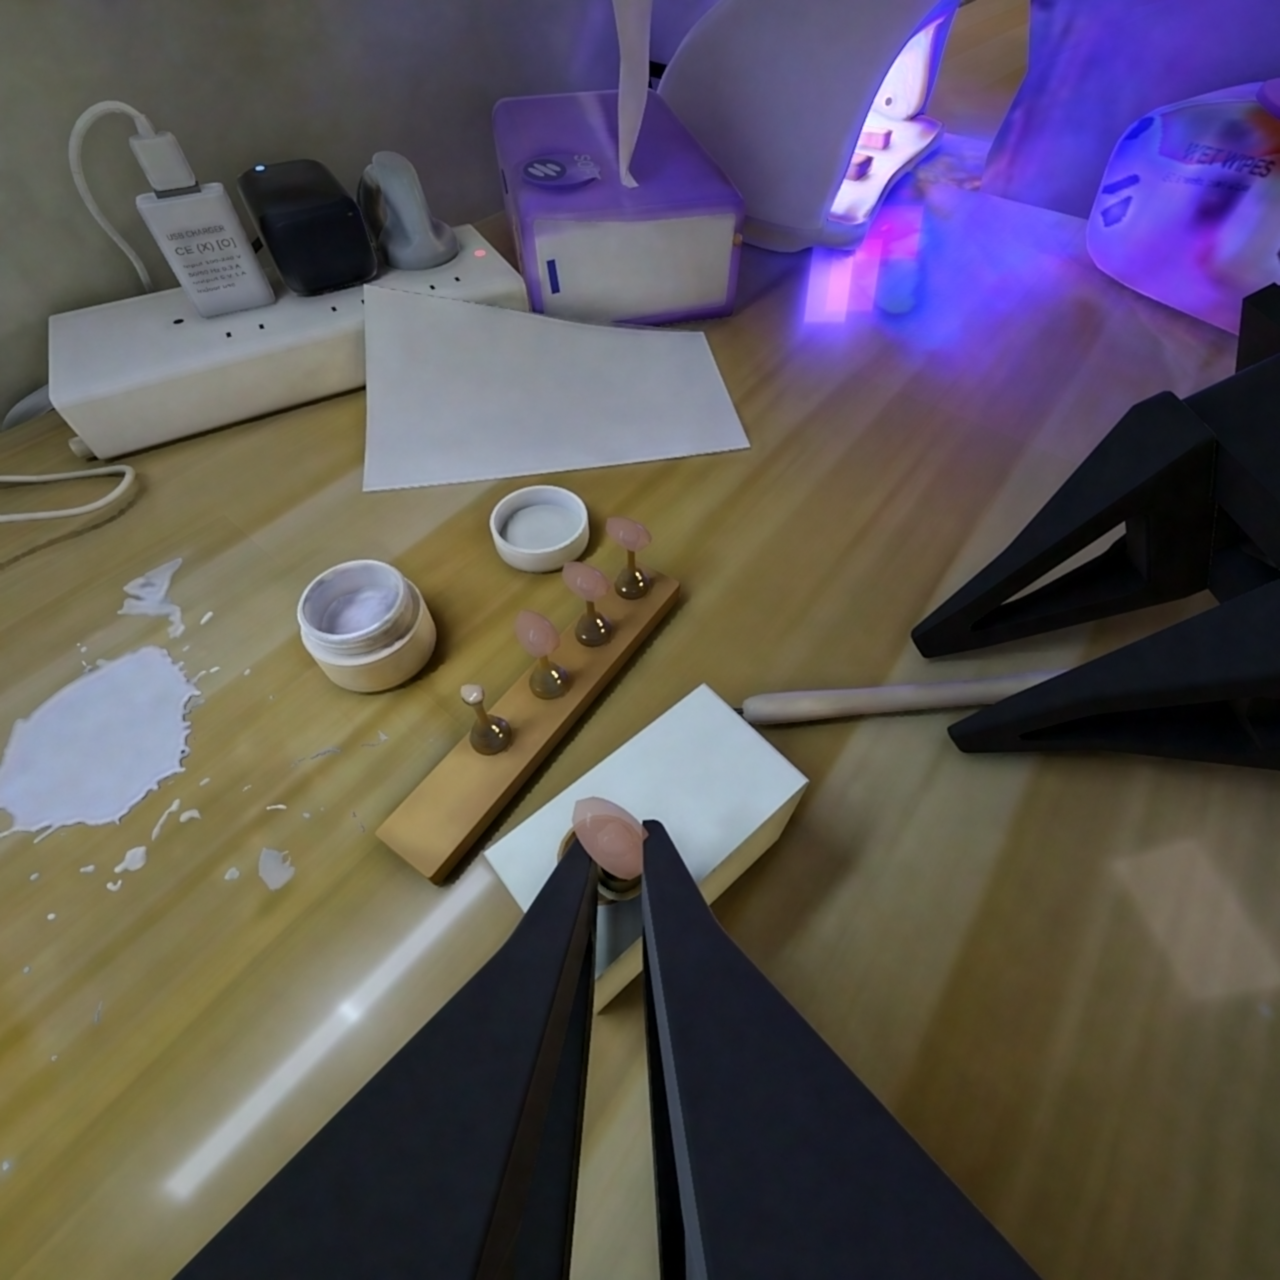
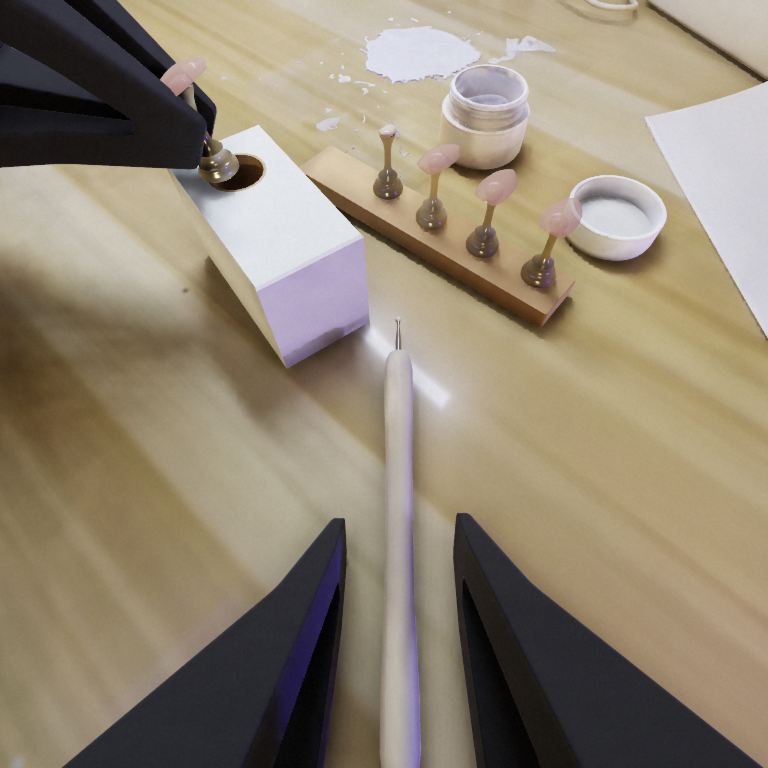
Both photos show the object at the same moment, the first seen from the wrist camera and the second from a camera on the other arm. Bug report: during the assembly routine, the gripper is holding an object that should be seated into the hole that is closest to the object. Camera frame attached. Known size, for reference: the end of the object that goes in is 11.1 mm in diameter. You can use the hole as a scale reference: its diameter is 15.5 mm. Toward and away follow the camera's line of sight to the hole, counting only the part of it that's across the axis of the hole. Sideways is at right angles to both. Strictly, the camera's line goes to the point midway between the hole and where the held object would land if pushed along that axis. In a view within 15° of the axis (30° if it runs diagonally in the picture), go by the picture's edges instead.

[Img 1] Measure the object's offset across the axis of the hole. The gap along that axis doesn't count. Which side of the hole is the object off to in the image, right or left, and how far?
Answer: Right, 3 mm
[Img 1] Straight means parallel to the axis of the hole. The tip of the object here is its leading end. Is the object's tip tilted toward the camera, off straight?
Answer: No.
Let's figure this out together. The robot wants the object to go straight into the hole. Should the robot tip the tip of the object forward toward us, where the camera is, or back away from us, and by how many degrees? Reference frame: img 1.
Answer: Forward toward us, 5.2 degrees.
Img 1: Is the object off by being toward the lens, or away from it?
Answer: Toward the lens, 3 mm.
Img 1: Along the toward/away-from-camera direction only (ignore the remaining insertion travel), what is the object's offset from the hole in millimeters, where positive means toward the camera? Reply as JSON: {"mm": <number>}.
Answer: {"mm": 3}
